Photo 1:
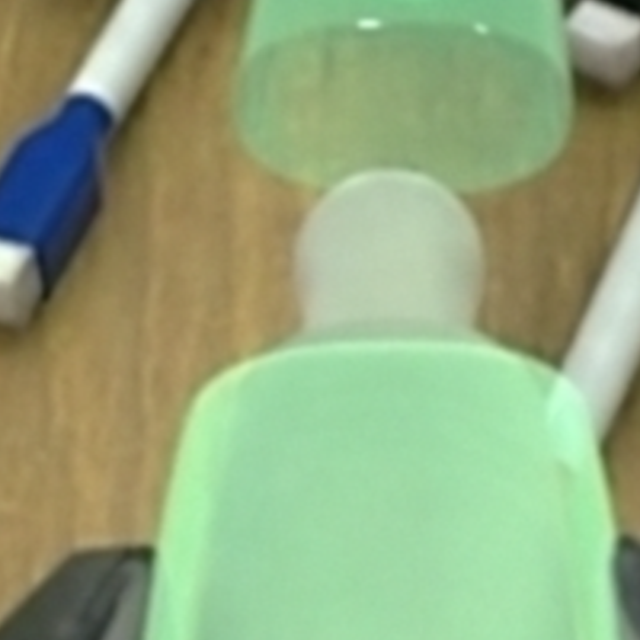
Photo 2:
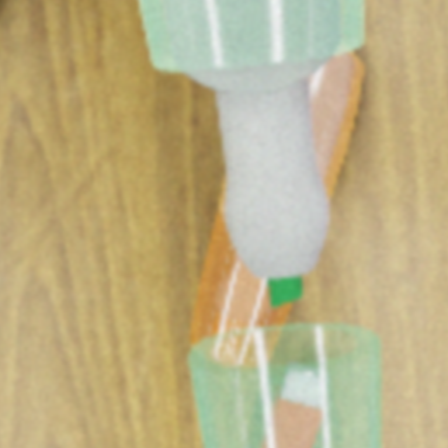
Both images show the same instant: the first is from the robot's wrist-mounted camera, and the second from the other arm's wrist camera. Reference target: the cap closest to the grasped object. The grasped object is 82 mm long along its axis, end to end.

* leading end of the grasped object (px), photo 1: (390, 171)
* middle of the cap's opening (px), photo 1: (401, 112)
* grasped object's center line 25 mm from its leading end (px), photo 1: (388, 362)
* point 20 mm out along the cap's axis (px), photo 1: (392, 268)
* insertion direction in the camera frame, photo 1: [0.03, -0.63, 0.77]
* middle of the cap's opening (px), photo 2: (284, 346)
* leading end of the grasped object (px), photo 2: (287, 306)
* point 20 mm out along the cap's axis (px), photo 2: (272, 198)
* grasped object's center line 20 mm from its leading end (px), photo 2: (270, 159)
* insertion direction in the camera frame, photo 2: [0.05, 0.91, 0.41]
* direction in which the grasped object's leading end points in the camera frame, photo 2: [0.07, 0.88, 0.47]
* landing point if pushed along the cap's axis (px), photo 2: (290, 340)
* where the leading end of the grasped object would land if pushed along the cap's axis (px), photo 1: (392, 135)
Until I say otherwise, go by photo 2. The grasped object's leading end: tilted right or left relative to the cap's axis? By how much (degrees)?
right, 2°
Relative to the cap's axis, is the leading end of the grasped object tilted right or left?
right
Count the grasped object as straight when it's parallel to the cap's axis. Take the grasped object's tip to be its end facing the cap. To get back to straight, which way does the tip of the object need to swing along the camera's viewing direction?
Toward the camera
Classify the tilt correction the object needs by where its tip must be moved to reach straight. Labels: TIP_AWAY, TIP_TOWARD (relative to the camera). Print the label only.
TIP_TOWARD
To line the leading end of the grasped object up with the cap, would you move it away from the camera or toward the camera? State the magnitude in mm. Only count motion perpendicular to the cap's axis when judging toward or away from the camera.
toward, 2 mm
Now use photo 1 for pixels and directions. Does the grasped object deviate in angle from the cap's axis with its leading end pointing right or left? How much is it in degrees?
left, 2°
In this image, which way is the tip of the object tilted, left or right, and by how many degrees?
Left, 2 degrees
